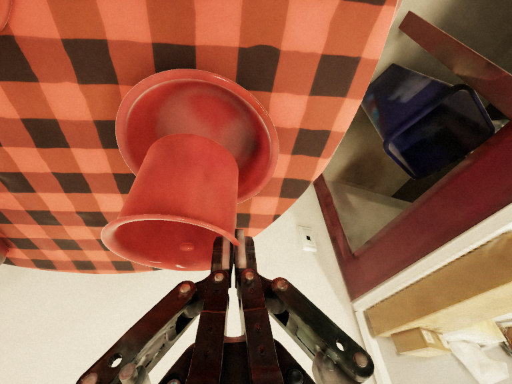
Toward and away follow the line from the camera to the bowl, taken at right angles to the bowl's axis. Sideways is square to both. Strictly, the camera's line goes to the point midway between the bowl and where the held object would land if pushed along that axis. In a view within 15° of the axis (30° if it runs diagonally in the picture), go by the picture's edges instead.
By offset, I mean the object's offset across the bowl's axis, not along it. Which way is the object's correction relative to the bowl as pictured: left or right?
Right
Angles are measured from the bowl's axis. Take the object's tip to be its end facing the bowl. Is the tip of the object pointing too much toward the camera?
Yes
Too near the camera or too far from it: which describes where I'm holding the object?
Too near the camera.
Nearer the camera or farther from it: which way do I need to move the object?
Farther from it.
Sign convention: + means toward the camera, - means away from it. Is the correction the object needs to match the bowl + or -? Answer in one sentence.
The correction is -.
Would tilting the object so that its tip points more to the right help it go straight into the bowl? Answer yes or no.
yes
